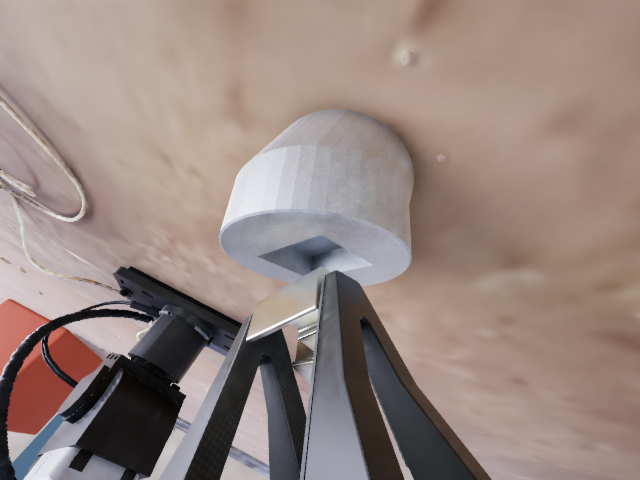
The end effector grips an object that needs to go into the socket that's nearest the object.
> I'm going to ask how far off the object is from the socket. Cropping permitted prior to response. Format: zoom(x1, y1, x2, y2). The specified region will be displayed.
zoom(180, 130, 420, 370)
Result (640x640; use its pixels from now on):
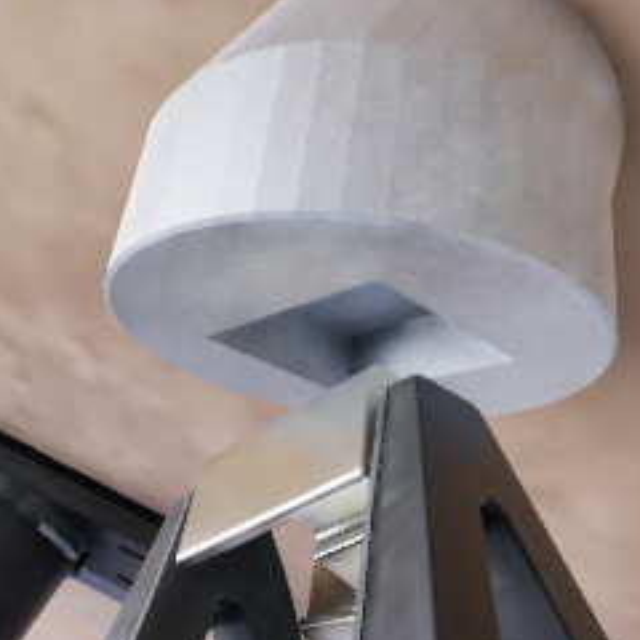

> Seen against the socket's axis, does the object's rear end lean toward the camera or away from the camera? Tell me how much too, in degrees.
toward, 23°

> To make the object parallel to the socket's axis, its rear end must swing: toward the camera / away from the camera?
away

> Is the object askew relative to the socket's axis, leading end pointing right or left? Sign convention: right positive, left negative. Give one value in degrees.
-1

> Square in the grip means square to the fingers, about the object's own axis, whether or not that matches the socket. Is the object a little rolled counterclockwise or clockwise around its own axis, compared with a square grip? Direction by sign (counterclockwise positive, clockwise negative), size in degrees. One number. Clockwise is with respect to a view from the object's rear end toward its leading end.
+2

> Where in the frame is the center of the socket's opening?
[357, 348]

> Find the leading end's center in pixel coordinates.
[346, 450]

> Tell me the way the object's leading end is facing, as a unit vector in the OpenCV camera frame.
[0.05, -0.65, 0.76]

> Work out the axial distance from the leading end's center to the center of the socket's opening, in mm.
16.7 mm

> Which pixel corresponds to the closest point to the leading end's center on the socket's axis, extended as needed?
[344, 454]

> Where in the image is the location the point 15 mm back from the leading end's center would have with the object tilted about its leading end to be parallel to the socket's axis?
[333, 561]

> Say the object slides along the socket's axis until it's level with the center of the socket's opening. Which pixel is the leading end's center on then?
[359, 342]
